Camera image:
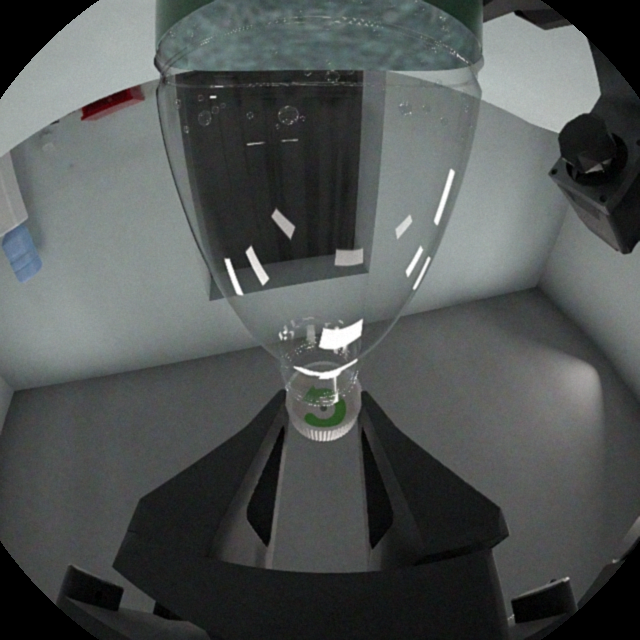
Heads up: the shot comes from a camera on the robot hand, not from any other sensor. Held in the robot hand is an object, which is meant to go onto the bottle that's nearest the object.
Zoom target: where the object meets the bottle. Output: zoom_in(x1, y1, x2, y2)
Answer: zoom_in(230, 330, 390, 490)
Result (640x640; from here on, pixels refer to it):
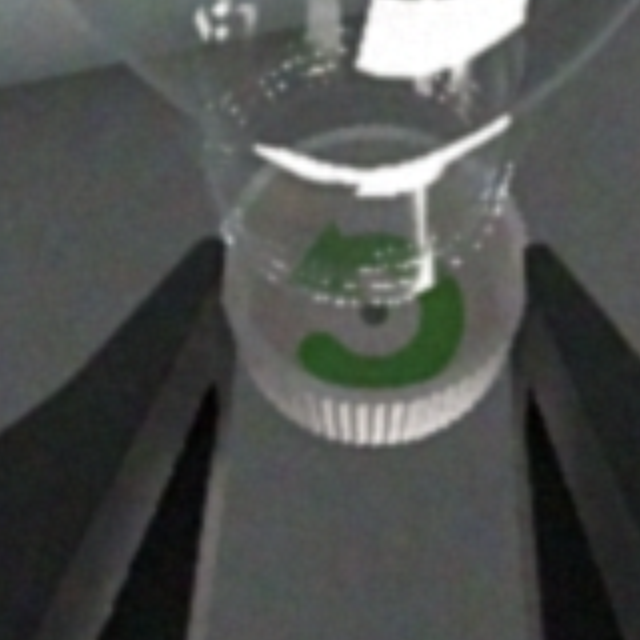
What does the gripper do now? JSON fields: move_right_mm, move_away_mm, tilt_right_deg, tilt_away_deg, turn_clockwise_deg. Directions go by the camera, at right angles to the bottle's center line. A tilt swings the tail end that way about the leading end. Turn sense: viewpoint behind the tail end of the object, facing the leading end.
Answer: {"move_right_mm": -1.9, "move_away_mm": 5.4, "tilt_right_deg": -1, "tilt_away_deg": -7, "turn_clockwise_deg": 0}
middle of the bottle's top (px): (355, 186)
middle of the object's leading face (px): (374, 257)
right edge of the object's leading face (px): (531, 255)
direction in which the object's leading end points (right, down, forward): [-0.01, -0.65, -0.76]
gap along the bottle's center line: 4.7 mm
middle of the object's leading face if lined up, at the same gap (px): (355, 212)
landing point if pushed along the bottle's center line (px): (374, 232)
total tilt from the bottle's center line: 7°
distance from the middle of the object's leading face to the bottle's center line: 5.8 mm
